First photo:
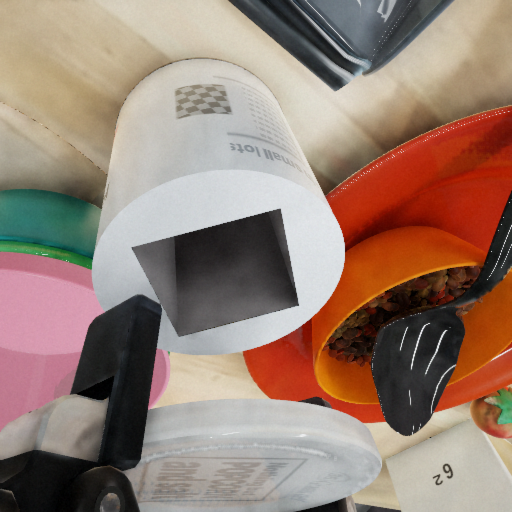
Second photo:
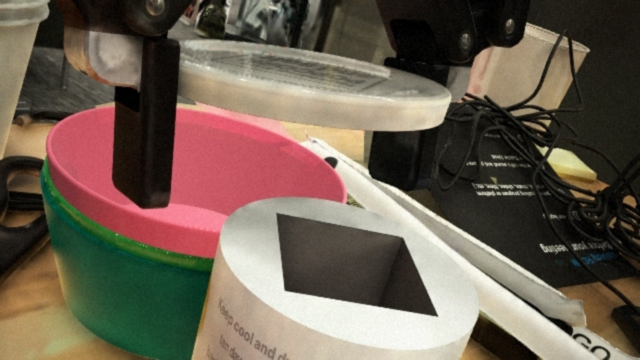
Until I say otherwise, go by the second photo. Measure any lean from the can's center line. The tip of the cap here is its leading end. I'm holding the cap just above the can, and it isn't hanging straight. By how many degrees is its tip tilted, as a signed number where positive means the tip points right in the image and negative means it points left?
7°
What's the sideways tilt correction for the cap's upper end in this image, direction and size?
Right, 7°
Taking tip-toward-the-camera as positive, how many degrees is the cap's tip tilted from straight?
6 degrees
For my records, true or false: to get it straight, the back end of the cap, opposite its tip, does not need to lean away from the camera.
True
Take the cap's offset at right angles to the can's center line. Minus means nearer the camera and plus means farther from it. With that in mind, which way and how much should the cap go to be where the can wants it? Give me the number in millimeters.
-3.9 mm
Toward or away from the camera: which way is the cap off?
Away from the camera
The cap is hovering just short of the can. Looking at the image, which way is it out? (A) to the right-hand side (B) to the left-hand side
B
